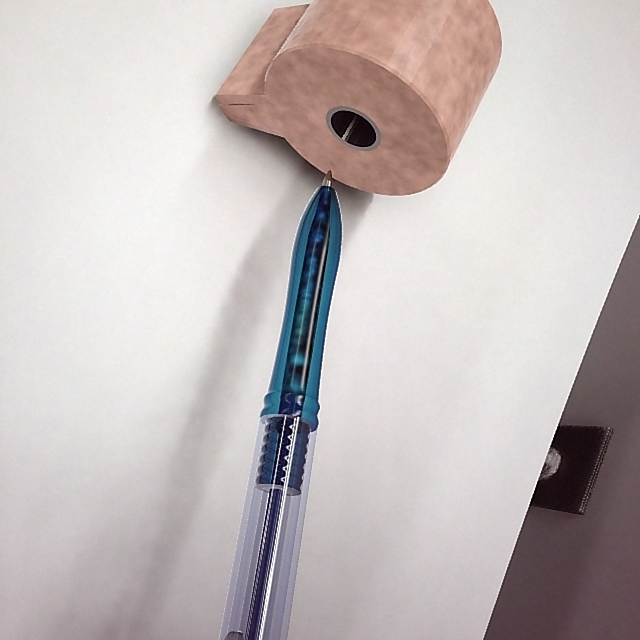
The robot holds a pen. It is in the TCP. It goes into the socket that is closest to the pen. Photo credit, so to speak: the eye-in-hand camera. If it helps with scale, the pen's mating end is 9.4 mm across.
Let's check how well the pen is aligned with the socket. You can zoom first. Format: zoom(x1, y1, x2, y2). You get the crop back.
zoom(150, 30, 420, 300)
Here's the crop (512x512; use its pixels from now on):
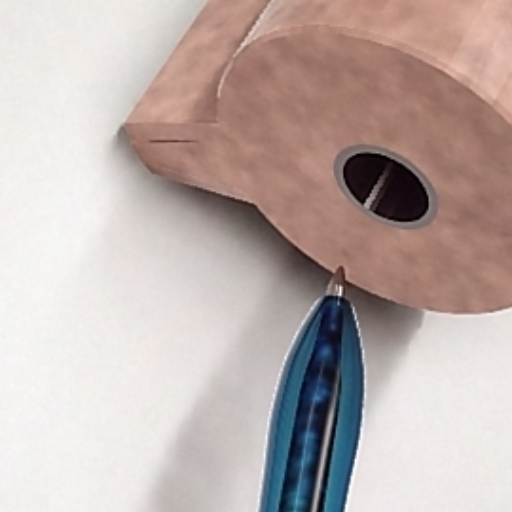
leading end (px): (341, 266)
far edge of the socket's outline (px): (371, 212)
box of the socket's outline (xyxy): [342, 152, 428, 222]
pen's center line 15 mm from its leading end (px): (322, 378)
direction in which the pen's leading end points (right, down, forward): [0.14, -0.89, 0.44]
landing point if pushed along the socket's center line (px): (385, 189)
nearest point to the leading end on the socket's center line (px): (341, 264)
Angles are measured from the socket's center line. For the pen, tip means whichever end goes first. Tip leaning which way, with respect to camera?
Away from the camera.
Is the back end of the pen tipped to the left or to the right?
right
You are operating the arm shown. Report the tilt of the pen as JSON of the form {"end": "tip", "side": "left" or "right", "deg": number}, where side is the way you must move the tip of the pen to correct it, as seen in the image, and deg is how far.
{"end": "tip", "side": "right", "deg": 16}
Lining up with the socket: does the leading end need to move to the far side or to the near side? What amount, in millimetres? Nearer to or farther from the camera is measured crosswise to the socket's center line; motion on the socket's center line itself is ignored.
near side, 0.3 mm
